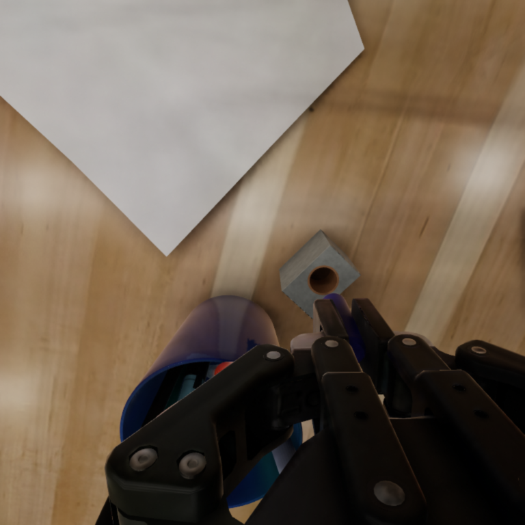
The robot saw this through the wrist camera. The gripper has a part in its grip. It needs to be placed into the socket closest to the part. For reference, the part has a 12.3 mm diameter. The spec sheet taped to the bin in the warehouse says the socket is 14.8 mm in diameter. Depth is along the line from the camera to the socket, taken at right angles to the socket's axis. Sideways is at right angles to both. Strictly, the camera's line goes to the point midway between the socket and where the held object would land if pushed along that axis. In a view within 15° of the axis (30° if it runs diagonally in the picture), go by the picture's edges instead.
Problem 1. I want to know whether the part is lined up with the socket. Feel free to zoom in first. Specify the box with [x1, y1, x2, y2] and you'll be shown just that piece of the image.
[290, 220, 390, 320]
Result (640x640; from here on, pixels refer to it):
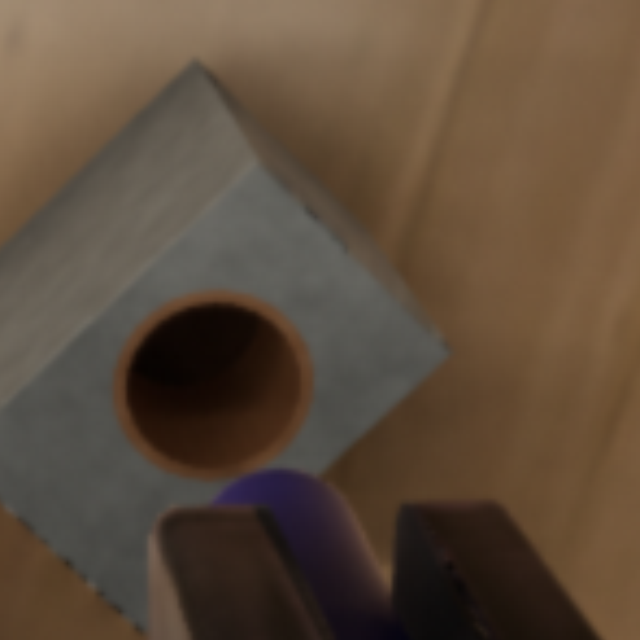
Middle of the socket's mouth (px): [213, 386]
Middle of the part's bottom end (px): [275, 543]
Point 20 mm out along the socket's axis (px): [250, 475]
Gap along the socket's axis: 28.7 mm
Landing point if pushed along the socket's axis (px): [219, 408]
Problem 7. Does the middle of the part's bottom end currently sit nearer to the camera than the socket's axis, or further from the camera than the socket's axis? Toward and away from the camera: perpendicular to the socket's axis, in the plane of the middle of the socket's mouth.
Further
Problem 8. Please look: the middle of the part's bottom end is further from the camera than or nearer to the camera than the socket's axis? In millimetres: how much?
Further, 2.0 mm
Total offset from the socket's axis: 2.1 mm
